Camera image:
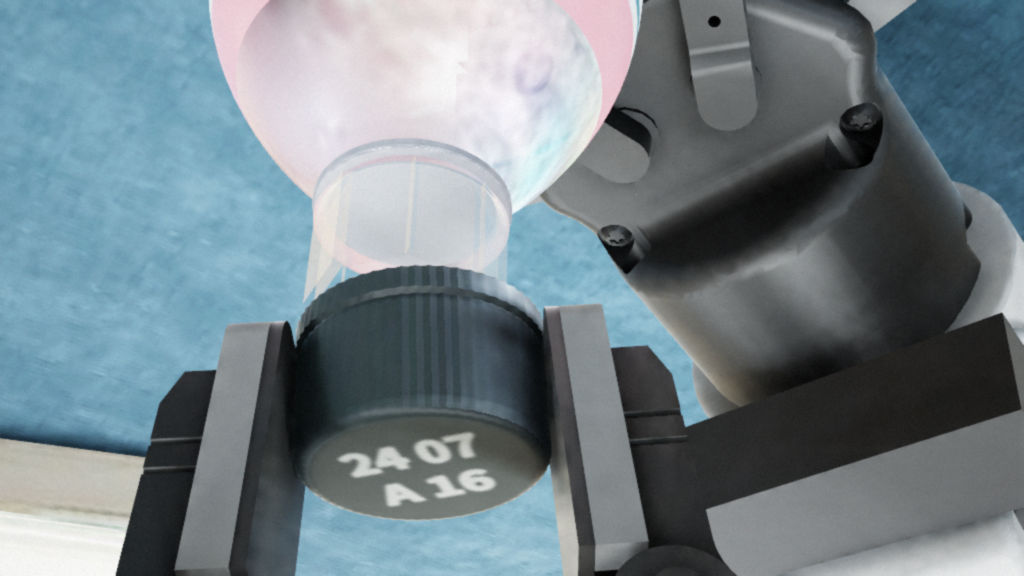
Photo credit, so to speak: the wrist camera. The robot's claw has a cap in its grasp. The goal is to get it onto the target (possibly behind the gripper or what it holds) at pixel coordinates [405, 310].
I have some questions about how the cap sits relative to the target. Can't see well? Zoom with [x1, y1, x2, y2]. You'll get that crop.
[290, 170, 650, 530]
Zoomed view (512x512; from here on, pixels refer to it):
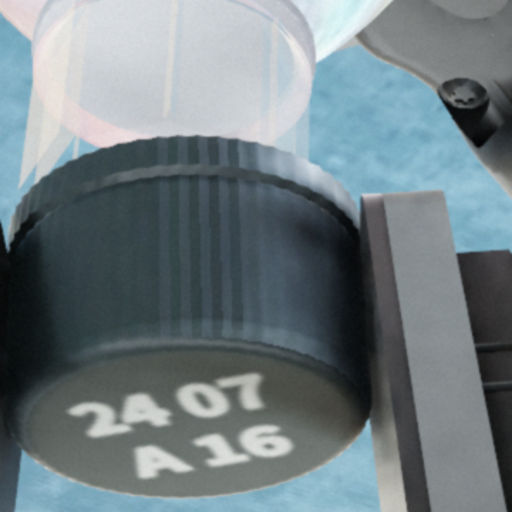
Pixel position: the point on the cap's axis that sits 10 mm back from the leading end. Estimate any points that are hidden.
[188, 336]
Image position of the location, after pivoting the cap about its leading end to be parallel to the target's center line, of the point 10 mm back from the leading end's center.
[181, 335]
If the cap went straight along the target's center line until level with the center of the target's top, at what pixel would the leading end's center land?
[189, 199]
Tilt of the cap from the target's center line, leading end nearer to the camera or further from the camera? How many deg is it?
1° nearer
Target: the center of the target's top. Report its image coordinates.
[164, 200]
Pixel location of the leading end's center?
[186, 237]
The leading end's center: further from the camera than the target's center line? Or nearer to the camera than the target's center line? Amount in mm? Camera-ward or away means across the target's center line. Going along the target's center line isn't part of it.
0.4 mm nearer
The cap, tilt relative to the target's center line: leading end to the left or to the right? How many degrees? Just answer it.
4° left
